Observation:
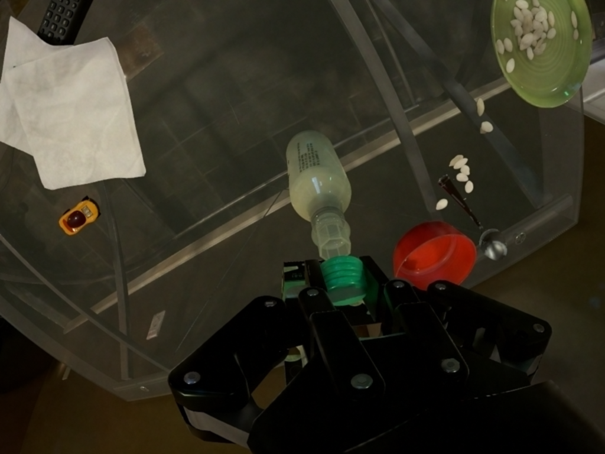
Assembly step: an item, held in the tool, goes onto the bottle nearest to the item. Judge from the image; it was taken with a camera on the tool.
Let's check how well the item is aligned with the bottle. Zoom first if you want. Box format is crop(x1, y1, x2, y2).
crop(280, 200, 390, 310)
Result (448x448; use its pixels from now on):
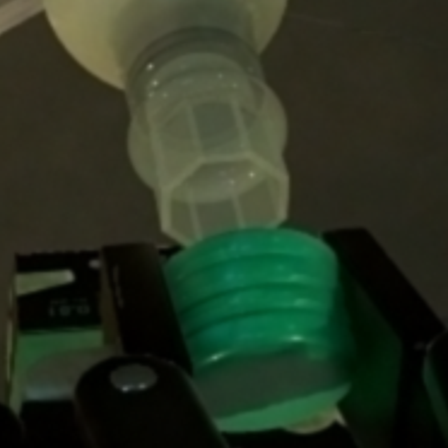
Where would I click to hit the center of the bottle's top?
[224, 204]
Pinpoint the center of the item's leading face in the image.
[244, 277]
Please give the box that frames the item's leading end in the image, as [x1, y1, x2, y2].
[149, 223, 338, 325]
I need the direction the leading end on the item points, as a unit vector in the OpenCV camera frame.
[-0.08, -0.77, 0.64]
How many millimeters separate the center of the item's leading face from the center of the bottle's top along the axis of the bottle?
18 mm
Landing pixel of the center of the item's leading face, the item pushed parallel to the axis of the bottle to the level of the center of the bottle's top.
[223, 191]
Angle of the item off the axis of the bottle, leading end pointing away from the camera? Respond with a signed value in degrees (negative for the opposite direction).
-14.1
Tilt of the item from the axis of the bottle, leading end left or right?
Right
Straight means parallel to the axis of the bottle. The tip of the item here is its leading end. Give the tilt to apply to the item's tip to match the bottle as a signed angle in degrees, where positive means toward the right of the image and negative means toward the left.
-3.4°
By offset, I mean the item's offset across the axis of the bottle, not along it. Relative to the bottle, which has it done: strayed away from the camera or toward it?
toward
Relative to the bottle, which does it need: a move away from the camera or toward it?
away
